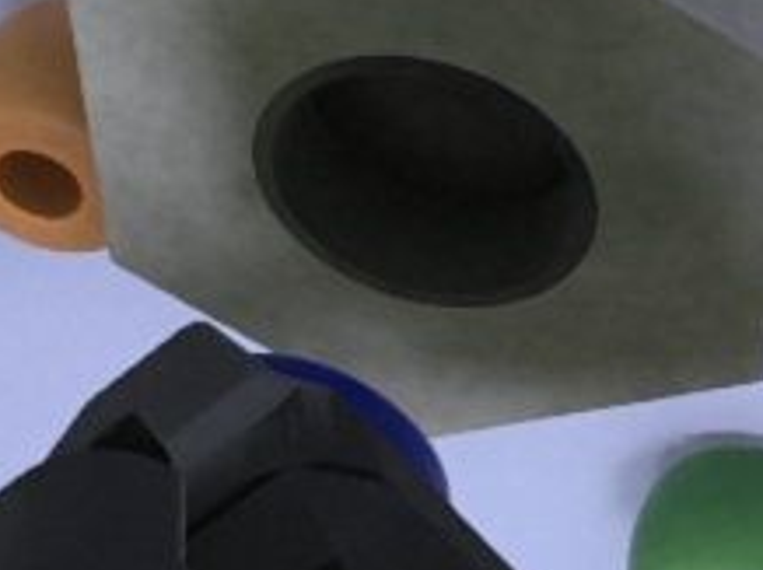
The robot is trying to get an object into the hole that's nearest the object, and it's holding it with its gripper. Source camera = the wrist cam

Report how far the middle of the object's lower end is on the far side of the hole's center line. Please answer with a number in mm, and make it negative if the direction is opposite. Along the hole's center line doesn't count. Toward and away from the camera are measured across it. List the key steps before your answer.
Leading end at (328, 437), hole at (421, 187)
Gap along the axis ≈ 25.7 mm
Pushed straight in, it lands at (397, 233)
Its miss has a component of 51.7 px away from the camera
Scale that way ≈ 6.86 px/mm
Offset = 51.7 / 6.86 = 7.5 mm
Answer: +7.5
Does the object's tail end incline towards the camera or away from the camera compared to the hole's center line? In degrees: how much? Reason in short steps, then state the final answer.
Leading end at (328, 437)
10 mm back along its center line: (281, 523)
If it were straight, that would be at (298, 527)
The difference has a component of 4.3 px away from the camera
At about 6.36 px/mm, that's 4.3 / 6.36 = 0.7 mm
Its tail end leans asin(0.7 / 10) = 4° that way, so its leading end points towards the camera
Answer: away, 4 degrees
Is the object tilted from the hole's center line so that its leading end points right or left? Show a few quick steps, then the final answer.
Leading end at (328, 437)
10 mm back along its center line: (281, 523)
If it were straight, that would be at (298, 527)
The difference has a component of 17.5 px left
At about 11.52 px/mm, that's 17.5 / 11.52 = 1.5 mm
Its tail end leans asin(1.5 / 10) = 9° that way, so its leading end points right
Answer: right
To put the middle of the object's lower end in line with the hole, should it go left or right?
right
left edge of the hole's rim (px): (273, 137)
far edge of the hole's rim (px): (389, 282)
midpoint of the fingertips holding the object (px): (260, 478)
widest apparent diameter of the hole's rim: 314 px
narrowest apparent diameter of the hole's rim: 210 px
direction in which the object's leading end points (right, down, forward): [0.45, -0.65, 0.61]
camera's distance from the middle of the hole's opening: 21.2 cm
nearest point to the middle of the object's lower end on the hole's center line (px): (353, 392)
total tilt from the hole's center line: 10 degrees
